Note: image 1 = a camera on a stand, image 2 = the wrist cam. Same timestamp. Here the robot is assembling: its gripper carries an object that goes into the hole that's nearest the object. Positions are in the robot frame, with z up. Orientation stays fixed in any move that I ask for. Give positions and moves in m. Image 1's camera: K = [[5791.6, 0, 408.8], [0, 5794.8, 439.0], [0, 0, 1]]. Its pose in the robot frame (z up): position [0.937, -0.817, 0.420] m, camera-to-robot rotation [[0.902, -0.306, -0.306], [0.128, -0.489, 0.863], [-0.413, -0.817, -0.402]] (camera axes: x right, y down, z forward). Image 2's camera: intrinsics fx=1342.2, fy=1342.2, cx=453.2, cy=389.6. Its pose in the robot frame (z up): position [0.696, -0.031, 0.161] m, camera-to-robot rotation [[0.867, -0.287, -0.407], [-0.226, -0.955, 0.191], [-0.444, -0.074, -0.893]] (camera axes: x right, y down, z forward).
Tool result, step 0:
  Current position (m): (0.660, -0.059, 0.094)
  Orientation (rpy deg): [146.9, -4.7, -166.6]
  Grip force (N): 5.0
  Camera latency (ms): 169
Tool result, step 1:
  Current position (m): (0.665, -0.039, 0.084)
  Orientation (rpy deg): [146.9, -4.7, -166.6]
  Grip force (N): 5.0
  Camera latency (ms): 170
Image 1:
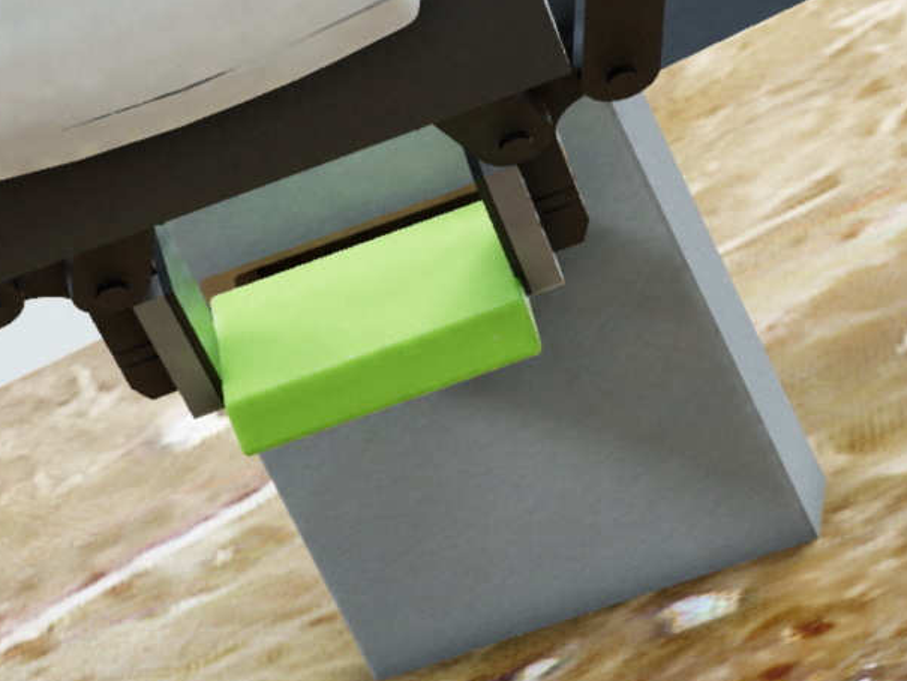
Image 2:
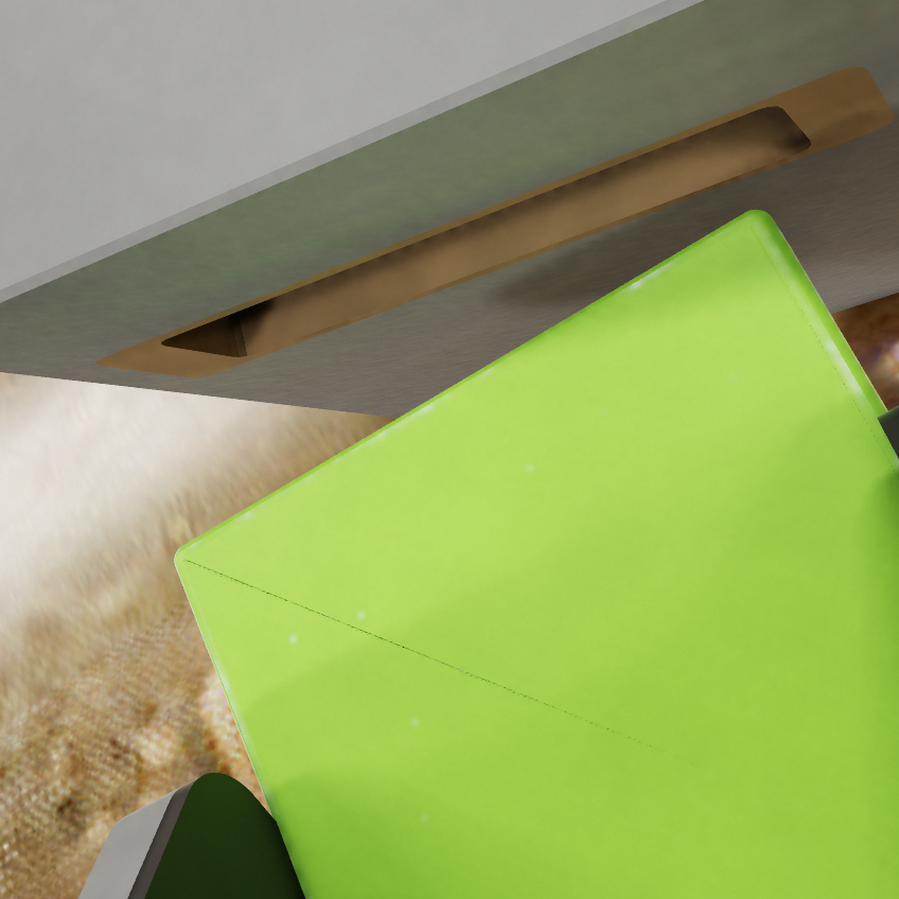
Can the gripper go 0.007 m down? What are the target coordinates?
(0.665, -0.039, 0.077)
